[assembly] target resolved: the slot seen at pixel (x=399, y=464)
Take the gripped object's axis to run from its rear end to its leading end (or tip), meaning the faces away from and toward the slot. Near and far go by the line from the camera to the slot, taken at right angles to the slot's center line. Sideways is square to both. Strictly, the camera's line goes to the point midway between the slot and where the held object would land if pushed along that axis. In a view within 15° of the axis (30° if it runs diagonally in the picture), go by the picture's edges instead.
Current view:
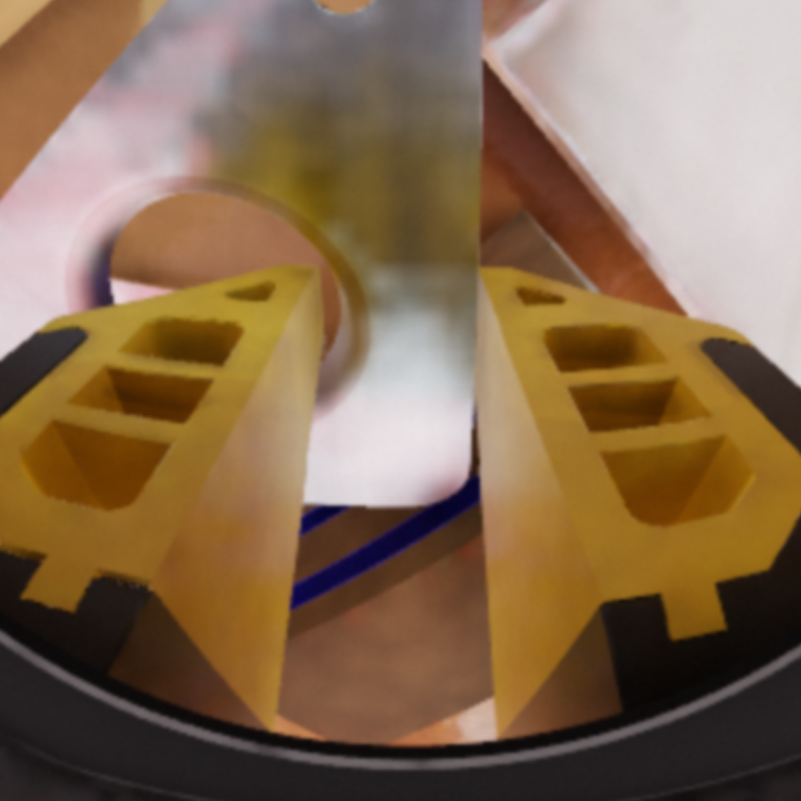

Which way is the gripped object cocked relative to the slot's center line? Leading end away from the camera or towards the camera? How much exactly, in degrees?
1 degree away

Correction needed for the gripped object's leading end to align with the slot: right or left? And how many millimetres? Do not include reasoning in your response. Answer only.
2 mm left

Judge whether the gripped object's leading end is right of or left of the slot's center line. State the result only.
Right

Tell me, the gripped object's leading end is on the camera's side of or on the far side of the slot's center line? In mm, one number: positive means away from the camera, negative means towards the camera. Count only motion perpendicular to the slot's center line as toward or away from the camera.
-25

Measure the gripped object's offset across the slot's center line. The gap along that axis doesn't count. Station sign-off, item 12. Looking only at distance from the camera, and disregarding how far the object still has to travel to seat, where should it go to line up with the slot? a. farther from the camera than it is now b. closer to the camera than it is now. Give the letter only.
a

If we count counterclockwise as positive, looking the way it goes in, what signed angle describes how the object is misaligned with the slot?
-8°

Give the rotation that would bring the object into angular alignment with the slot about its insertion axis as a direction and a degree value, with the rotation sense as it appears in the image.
anticlockwise 8 deg

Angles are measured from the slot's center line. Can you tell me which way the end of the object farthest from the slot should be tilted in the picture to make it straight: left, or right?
Right
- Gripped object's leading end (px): (451, 492)
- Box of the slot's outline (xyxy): [292, 372, 518, 540]
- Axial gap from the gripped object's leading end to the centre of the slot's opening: 3 mm
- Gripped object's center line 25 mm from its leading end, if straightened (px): (341, 399)
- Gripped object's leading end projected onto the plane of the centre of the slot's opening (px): (461, 500)
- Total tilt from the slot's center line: 6 degrees
